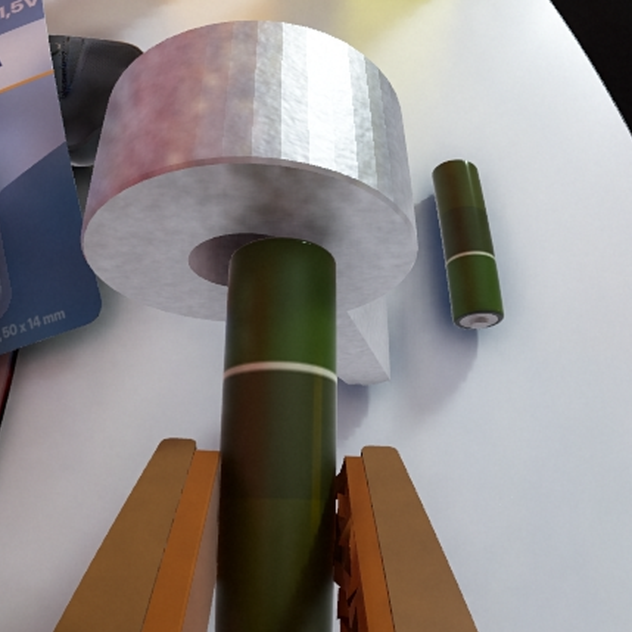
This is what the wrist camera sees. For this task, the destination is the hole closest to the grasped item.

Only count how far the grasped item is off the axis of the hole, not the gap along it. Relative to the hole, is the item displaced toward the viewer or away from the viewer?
Toward the viewer
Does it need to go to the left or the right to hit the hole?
left
